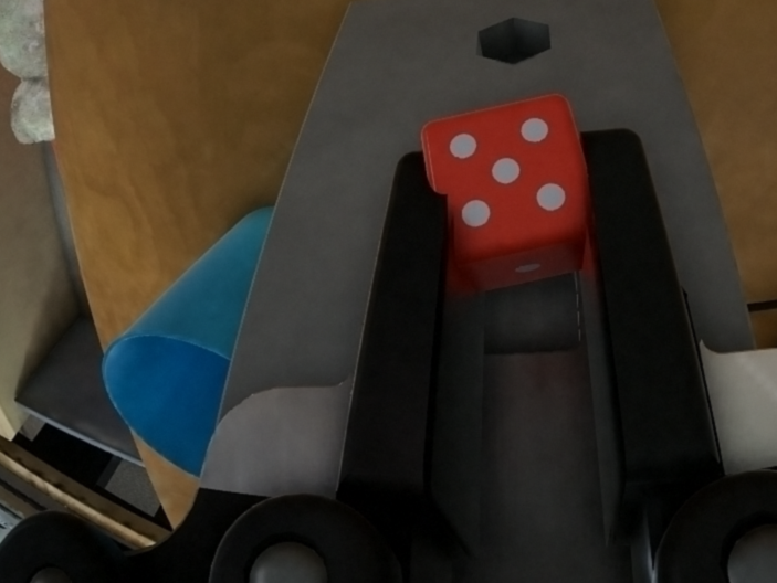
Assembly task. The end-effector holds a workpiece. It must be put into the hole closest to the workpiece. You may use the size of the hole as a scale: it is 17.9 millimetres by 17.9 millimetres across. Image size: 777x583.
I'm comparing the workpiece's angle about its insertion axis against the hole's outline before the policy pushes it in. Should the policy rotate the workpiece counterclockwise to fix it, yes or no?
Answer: No.
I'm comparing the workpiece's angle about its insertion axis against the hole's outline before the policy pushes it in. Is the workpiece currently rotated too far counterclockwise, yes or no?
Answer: Yes.
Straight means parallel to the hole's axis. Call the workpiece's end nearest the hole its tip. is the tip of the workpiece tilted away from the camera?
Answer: yes
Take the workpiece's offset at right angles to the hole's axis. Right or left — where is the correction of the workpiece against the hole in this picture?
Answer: Left
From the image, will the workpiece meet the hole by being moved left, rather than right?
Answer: Yes
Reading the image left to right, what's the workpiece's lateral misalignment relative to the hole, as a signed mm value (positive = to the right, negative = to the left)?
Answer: +2.4 mm
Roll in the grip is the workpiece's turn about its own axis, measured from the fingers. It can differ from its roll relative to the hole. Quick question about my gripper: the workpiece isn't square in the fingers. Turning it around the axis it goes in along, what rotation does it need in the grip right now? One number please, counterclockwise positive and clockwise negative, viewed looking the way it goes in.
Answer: -8°
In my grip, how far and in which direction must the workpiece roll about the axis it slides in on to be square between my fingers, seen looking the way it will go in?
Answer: 8° clockwise
